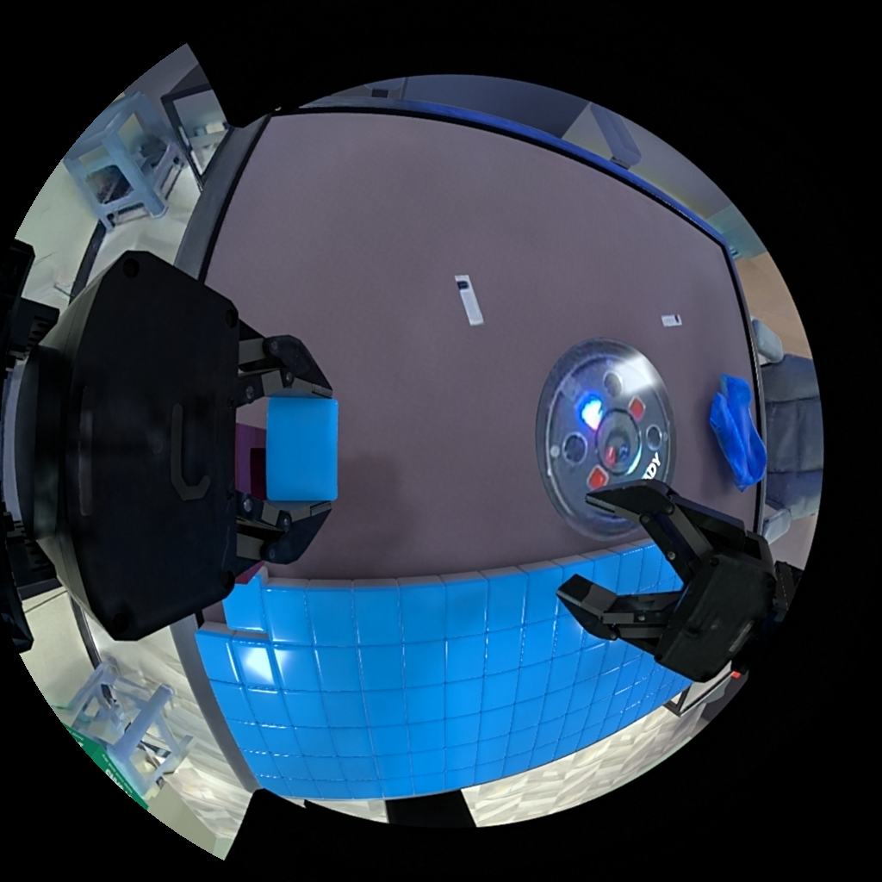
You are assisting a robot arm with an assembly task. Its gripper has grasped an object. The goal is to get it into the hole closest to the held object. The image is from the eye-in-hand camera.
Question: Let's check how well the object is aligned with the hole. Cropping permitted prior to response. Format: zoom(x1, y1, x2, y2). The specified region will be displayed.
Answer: zoom(150, 320, 490, 660)
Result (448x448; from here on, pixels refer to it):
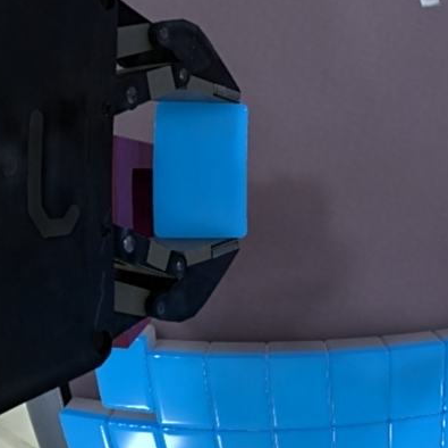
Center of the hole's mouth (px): (144, 233)
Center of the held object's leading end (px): (158, 169)
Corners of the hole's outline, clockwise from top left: (131, 167), (153, 168), (158, 287), (139, 305)
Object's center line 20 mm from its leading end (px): (205, 170)
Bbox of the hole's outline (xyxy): [131, 167, 158, 305]
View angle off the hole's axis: 72°
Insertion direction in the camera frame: [-0.97, 0.00, -0.23]
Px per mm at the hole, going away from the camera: 0.7
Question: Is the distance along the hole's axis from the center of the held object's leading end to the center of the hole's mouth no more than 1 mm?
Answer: No
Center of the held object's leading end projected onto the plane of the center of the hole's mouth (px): (142, 169)
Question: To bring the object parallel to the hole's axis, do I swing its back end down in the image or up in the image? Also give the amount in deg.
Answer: 0°
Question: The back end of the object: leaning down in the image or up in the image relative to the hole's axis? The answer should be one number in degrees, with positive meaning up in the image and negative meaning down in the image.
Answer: 0
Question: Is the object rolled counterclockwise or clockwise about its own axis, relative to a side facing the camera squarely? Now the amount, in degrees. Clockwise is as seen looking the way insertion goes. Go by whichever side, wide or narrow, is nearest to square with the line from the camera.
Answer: 0°
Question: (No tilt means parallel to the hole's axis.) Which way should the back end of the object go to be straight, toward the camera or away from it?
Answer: Toward the camera, by 7°.
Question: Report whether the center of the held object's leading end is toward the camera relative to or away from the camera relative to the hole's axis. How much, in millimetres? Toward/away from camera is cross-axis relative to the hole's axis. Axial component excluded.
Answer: 3 mm toward
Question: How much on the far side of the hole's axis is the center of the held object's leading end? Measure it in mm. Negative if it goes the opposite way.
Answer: -3
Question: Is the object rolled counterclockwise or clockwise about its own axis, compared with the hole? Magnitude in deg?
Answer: 0°
